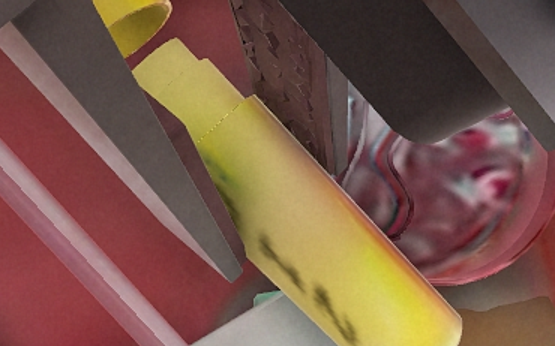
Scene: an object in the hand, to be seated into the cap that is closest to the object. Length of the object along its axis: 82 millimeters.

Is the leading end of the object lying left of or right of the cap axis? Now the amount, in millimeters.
right, 0.6 mm
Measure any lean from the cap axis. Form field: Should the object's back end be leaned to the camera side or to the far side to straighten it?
The back end should be leaned 4° to the camera side.
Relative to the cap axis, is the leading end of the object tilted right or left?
left
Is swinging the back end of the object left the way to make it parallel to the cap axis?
yes
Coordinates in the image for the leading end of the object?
(145, 69)
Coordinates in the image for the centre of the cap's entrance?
(118, 41)
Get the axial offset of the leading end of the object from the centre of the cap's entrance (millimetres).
6.5 mm
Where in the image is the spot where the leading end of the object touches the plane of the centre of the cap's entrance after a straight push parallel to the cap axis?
(121, 39)
